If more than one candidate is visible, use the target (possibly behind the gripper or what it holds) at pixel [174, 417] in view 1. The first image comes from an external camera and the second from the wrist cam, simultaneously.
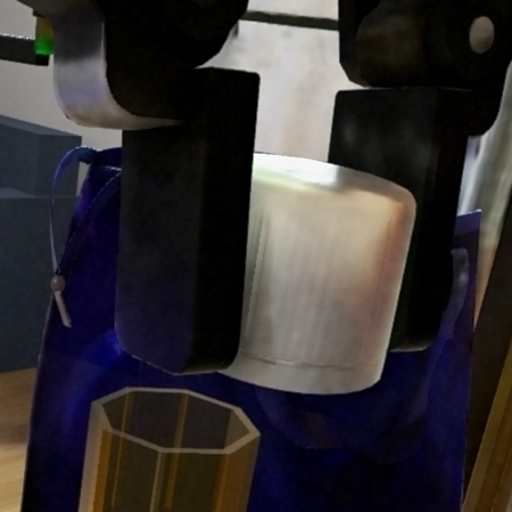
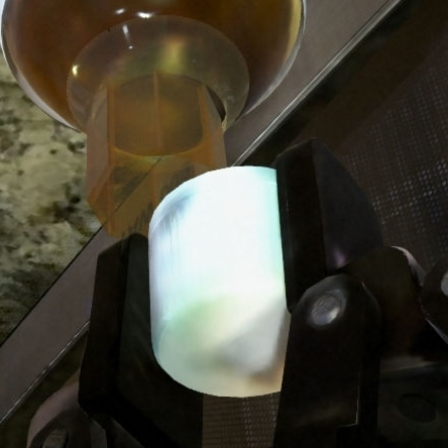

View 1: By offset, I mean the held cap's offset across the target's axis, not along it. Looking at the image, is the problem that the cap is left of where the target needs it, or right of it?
It's right of it.
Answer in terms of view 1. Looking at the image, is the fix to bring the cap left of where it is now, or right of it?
The fix is to bring it left.
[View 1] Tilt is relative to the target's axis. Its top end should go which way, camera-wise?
Away from the camera.
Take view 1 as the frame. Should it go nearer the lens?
Yes
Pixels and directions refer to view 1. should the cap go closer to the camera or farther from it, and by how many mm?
closer to the camera, 3.7 mm
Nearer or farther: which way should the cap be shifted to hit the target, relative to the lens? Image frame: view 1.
Nearer
